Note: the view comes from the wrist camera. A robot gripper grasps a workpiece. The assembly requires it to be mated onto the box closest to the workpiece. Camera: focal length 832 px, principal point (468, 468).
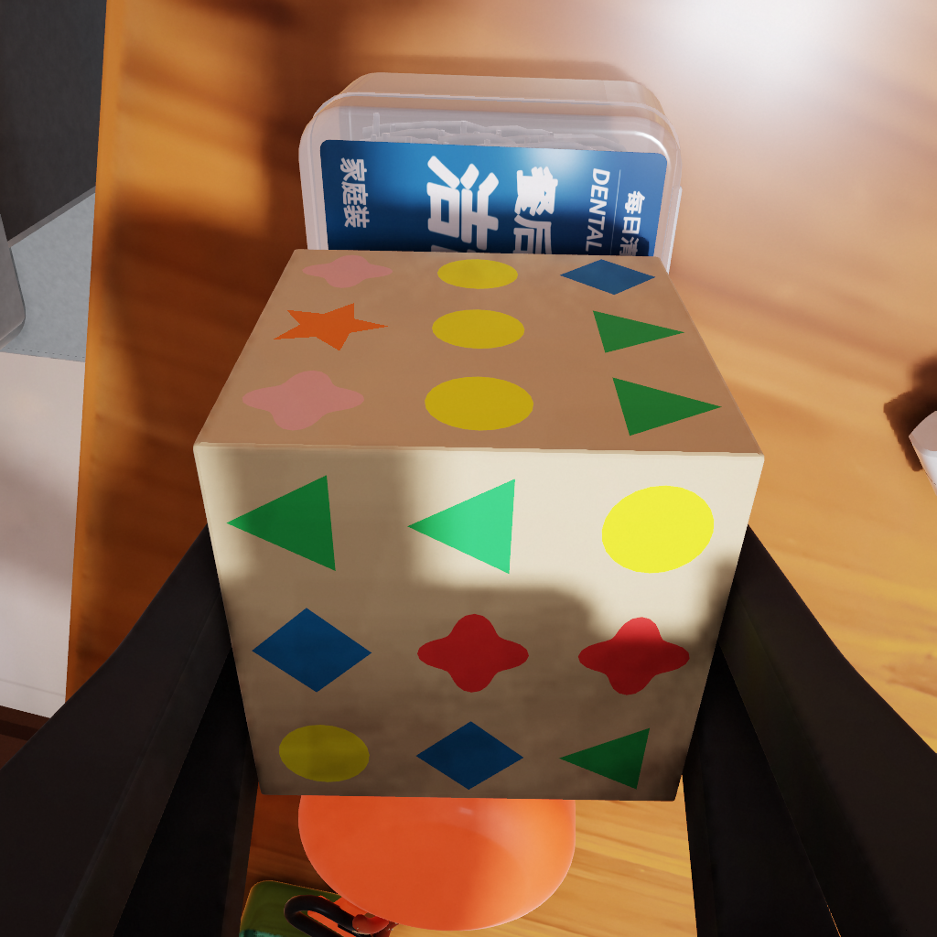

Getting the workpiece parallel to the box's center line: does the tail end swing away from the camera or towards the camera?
Away

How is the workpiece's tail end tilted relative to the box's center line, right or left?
Right

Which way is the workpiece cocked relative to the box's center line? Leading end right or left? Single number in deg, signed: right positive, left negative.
-5
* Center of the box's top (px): (480, 383)
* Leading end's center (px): (473, 410)
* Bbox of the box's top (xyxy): [290, 107, 690, 583]
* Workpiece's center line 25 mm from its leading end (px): (473, 498)
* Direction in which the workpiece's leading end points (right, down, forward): [0.00, -0.56, 0.83]

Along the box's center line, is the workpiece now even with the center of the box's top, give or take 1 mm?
No
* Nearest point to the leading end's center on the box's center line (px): (476, 407)
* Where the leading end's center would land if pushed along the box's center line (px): (477, 386)
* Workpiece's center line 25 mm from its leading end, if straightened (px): (456, 499)
